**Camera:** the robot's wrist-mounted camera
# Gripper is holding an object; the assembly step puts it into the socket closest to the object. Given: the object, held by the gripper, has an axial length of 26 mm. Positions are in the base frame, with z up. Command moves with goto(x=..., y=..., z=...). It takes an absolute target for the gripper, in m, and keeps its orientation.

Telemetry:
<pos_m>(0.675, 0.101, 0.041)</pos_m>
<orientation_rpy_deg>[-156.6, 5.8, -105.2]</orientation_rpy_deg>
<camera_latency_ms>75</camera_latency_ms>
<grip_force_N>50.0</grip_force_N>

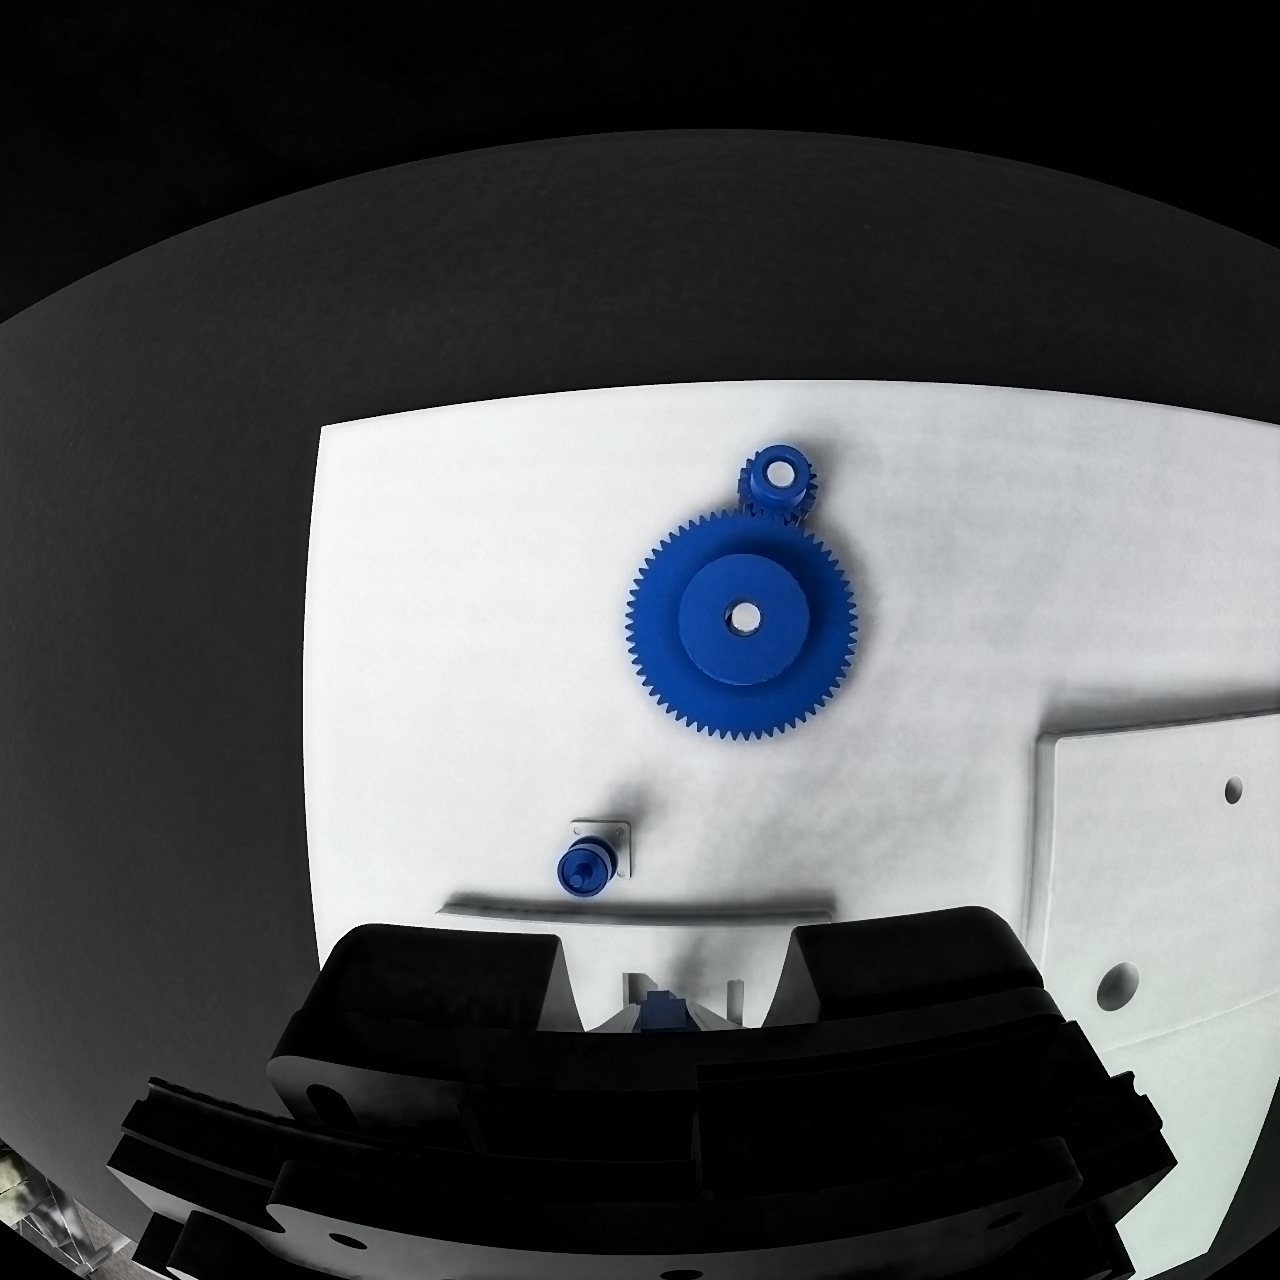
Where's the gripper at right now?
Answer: (0.675, 0.101, 0.041)

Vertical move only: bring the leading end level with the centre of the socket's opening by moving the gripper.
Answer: goto(x=0.675, y=0.101, z=0.033)

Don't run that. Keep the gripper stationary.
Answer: goto(x=0.675, y=0.101, z=0.041)
